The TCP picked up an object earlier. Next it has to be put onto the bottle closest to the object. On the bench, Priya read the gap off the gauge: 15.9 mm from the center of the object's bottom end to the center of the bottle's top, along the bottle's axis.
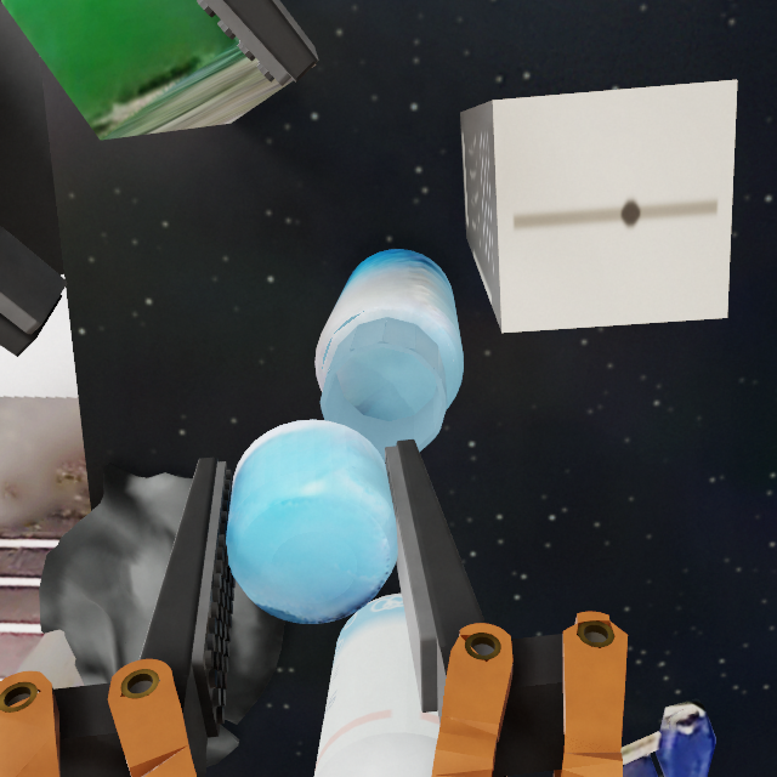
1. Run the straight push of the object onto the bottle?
Not yet. Swing the object's tail end 9° to the left and 4° nearer to the camera, pivoting on its leading end. Shift the object 12 mm to the right and 21 mm nearer to the camera. Then slide it straight on.
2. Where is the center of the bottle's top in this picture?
(383, 403)
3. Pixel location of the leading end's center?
(311, 490)
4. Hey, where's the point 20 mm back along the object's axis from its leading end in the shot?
(313, 535)
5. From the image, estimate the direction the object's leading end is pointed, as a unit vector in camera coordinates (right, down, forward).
[-0.10, -0.40, 0.91]
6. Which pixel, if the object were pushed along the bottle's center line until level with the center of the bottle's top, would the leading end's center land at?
(319, 465)
